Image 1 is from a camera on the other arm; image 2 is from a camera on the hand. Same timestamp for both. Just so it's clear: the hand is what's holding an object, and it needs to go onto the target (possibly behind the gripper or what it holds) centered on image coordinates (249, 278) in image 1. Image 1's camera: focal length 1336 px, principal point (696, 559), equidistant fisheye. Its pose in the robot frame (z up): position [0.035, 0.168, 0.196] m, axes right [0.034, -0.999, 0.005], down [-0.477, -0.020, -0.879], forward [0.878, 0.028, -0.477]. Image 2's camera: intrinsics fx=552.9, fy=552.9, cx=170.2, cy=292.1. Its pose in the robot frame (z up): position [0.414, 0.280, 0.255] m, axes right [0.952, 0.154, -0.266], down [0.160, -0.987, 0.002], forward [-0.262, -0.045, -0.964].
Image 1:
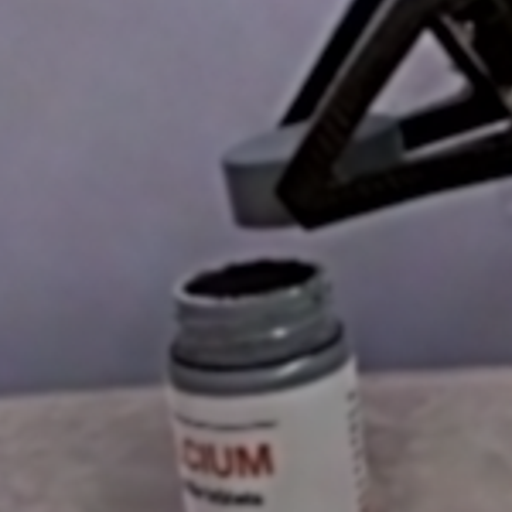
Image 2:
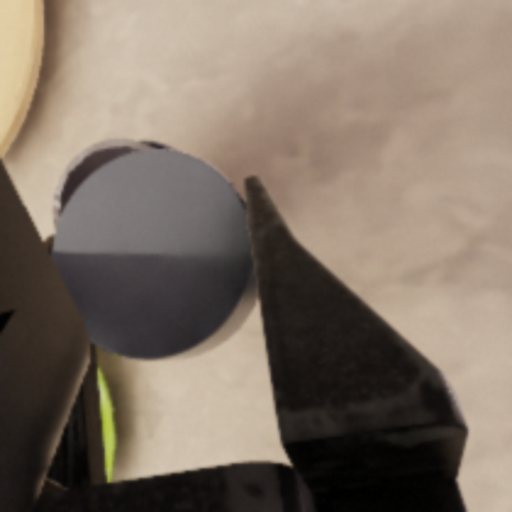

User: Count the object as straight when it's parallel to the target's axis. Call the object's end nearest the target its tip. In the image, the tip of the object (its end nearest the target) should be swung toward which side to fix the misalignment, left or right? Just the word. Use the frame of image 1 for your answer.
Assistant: left

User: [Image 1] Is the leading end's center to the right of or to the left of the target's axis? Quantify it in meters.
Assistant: 0.0210 m right

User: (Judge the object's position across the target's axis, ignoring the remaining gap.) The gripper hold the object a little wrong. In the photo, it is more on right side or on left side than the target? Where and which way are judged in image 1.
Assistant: Right side

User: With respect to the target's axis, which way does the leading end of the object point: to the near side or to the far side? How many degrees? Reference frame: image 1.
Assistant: 1 degree to the far side

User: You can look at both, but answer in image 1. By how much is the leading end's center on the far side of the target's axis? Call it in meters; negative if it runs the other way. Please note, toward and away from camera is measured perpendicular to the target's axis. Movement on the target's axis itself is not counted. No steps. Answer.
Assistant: 0.0170
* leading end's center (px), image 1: (320, 199)
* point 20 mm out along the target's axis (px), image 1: (241, 203)
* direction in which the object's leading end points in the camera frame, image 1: [0.10, 0.85, 0.52]
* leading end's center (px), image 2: (169, 264)
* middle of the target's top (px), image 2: (115, 207)
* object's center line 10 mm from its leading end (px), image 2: (157, 257)
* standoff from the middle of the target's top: 0.0147 m
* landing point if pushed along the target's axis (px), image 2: (183, 266)
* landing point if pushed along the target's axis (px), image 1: (325, 252)

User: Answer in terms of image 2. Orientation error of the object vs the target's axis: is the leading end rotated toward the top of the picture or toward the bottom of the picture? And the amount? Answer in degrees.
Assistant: 5 degrees down

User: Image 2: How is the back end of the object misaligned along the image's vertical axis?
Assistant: Tilted up
